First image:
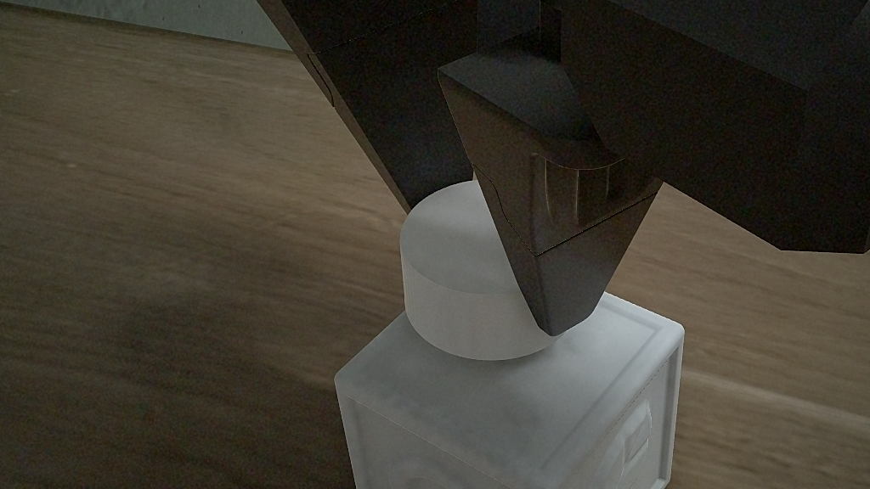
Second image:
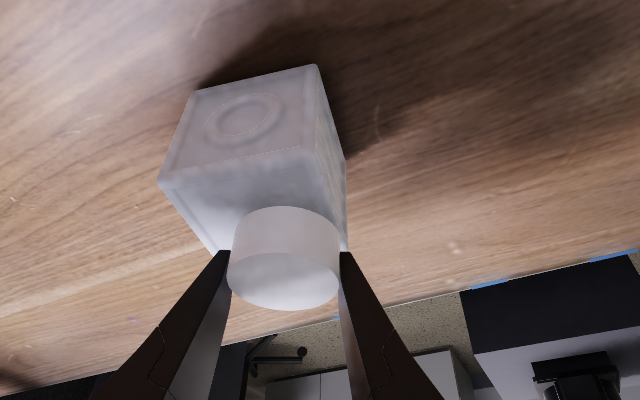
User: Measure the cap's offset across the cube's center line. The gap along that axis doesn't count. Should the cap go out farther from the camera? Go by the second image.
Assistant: No
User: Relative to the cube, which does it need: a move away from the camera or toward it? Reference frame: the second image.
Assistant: toward
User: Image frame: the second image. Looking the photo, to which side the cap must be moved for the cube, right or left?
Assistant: Left
